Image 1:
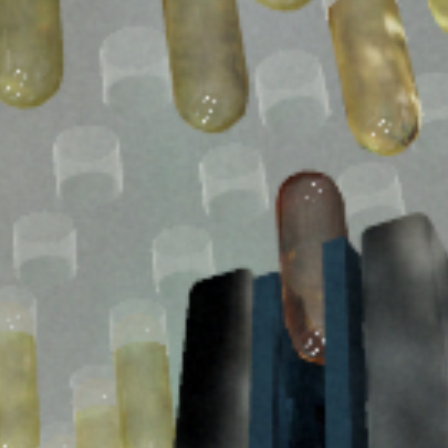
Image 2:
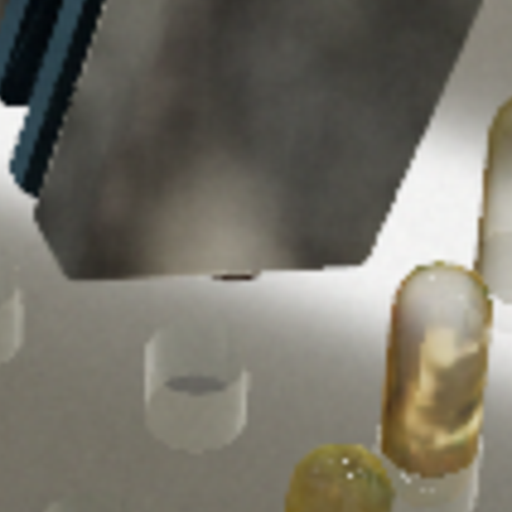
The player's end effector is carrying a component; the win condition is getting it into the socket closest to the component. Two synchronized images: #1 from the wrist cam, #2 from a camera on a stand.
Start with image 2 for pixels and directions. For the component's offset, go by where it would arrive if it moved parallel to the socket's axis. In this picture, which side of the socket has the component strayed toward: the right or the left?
It has strayed toward the right.
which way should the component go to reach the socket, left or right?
left
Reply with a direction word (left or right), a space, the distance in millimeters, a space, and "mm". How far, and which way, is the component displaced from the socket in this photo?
right 1.5 mm
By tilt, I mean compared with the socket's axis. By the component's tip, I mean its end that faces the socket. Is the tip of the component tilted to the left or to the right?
The tip is tilted to the left.
